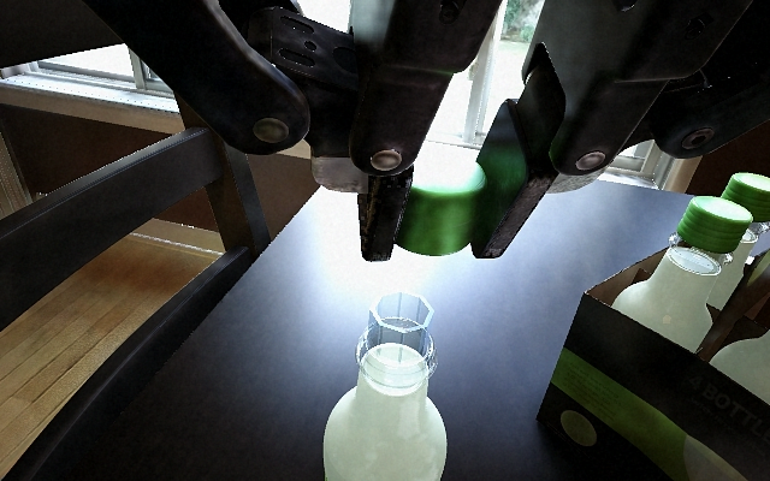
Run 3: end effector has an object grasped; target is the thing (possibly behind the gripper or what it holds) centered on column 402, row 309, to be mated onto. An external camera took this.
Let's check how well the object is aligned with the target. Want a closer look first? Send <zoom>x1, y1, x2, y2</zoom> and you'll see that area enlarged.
<zoom>310, 130, 660, 480</zoom>
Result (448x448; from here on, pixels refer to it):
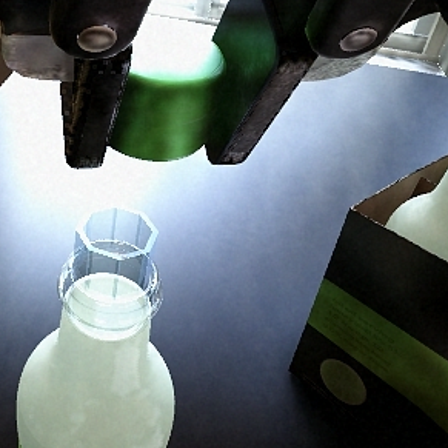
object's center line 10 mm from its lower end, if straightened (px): (155, 81)
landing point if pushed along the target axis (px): (131, 243)
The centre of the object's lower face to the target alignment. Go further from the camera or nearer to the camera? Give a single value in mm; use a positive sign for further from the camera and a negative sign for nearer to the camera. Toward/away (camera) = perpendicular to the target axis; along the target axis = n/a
4
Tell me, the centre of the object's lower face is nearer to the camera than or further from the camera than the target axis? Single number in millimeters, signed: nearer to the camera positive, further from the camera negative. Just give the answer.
4
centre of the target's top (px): (117, 230)
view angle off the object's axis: 54°
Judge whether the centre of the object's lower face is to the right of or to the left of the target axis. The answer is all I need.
right
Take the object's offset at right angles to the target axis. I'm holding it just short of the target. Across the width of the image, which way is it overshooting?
To the right.
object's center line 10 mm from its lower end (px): (156, 83)
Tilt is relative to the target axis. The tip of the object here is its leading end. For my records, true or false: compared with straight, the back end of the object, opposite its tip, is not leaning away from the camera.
True
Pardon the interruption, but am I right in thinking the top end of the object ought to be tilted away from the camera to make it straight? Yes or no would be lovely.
Yes
